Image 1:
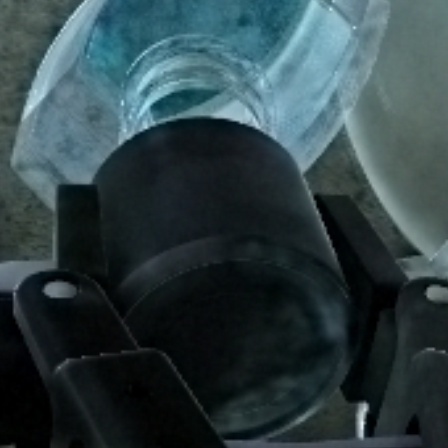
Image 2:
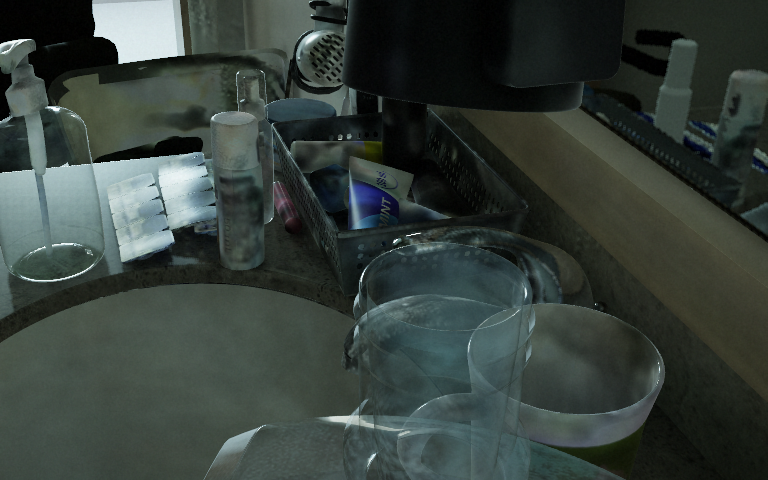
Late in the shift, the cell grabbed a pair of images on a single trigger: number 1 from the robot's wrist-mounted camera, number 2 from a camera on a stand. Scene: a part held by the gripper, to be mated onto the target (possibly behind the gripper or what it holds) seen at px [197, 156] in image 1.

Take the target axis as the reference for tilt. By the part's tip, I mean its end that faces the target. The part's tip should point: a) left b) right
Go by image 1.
b
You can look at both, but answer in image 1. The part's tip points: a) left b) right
a
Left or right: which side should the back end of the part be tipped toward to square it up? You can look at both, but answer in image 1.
Left
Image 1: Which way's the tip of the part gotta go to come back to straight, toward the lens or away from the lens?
Away
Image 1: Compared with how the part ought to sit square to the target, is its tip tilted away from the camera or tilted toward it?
Toward it
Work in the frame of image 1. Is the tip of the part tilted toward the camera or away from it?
toward
